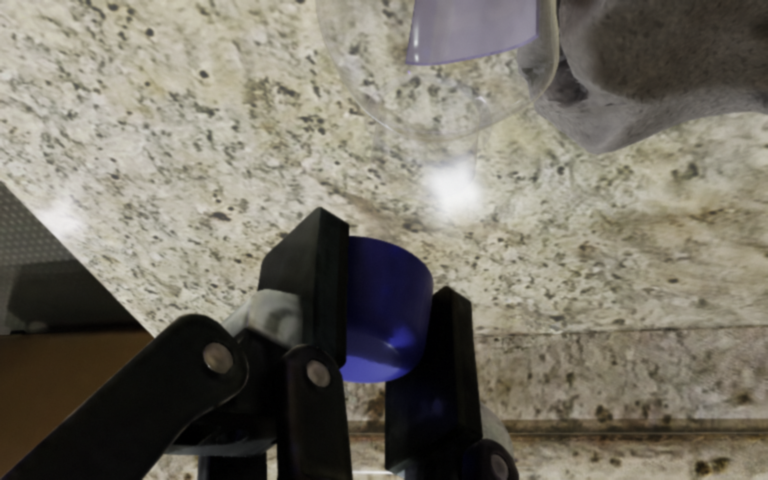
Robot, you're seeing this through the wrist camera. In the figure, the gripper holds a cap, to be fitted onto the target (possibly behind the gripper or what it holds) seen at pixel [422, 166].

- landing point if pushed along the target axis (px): [380, 176]
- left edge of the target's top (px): [369, 158]

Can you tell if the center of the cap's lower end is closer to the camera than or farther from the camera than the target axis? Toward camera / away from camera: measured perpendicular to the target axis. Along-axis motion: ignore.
farther

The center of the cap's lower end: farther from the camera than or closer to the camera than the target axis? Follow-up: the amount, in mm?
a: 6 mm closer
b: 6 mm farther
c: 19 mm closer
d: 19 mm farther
b
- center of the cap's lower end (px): [363, 277]
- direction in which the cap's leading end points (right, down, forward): [0.14, -0.80, 0.59]
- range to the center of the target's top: 19.4 cm
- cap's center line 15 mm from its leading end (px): [353, 335]

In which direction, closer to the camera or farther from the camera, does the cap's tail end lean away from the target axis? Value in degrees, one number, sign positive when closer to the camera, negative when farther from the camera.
0
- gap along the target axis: 30 mm
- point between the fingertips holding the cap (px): [369, 275]
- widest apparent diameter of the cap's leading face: 140 px
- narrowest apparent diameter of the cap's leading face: 76 px
